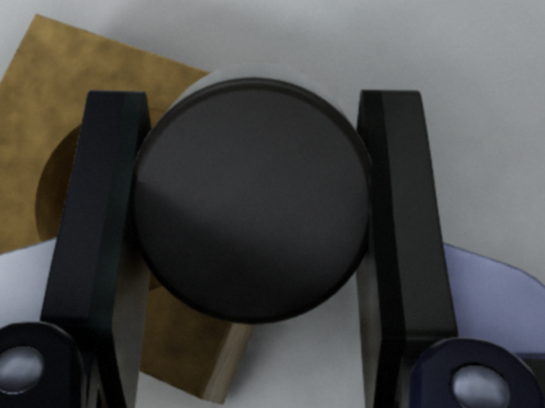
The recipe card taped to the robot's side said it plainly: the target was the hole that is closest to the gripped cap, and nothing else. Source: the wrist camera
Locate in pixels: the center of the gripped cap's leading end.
[254, 166]
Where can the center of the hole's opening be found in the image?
[127, 197]
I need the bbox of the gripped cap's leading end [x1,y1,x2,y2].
[152, 62, 357, 267]
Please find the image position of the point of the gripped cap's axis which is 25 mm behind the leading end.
[251, 198]
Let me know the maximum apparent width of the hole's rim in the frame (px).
196 px
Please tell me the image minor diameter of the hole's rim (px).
179 px
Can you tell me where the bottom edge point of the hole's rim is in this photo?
[124, 296]
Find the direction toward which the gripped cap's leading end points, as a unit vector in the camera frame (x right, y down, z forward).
[0.07, -0.09, 0.99]
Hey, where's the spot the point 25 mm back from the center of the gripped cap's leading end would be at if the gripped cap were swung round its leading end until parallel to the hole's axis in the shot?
[231, 105]
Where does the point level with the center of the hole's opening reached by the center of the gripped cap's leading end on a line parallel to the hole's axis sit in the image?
[262, 187]
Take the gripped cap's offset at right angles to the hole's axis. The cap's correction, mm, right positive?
-21.9 mm
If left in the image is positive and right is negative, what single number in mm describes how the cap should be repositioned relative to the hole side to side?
+21.9 mm
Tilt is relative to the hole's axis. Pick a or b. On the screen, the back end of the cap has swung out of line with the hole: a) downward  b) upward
a
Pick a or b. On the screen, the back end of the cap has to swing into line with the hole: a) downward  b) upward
b
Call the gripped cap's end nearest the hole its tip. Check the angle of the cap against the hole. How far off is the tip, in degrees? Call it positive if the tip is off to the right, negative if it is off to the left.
-4.4°
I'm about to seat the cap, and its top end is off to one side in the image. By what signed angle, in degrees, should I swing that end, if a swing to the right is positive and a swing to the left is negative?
-4.4°
